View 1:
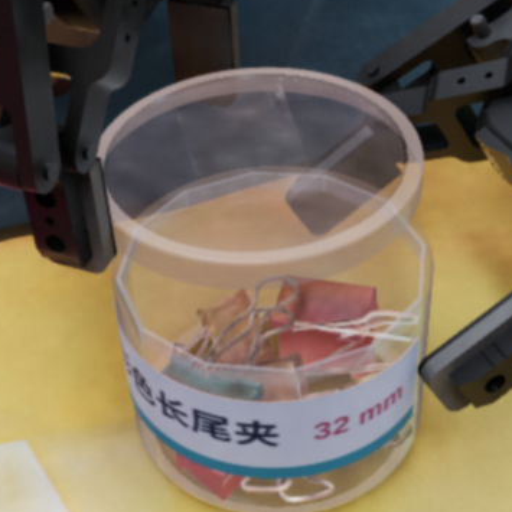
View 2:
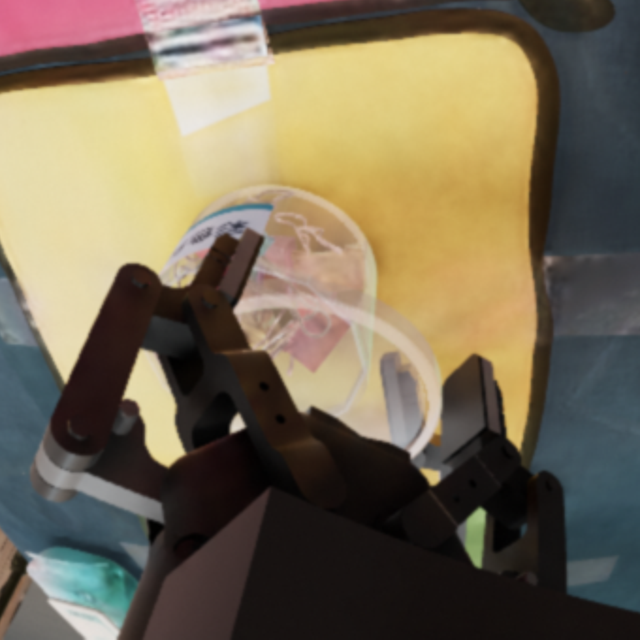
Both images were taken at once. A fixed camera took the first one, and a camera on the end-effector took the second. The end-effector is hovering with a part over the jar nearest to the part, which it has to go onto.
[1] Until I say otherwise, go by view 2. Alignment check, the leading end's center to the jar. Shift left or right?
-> left
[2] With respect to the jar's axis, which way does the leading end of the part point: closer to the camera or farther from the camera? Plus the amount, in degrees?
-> 0°
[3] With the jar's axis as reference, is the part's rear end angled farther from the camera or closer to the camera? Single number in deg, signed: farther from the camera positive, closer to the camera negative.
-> 0
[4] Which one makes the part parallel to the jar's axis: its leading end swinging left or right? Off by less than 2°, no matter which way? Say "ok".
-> ok
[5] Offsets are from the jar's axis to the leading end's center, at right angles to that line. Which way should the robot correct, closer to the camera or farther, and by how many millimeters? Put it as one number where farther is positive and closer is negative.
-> +6 mm
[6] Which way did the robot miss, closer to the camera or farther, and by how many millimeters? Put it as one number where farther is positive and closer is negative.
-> -6 mm
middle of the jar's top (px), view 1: (270, 261)
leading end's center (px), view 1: (254, 180)
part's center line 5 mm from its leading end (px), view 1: (254, 166)
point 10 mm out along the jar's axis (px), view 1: (269, 235)
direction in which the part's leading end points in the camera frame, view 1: [0.09, 0.74, 0.67]
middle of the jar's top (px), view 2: (249, 360)
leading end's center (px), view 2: (305, 387)
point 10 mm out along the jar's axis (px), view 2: (244, 377)
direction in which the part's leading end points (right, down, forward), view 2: [0.18, -0.44, 0.88]
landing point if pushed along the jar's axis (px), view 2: (310, 364)
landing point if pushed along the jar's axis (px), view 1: (256, 212)
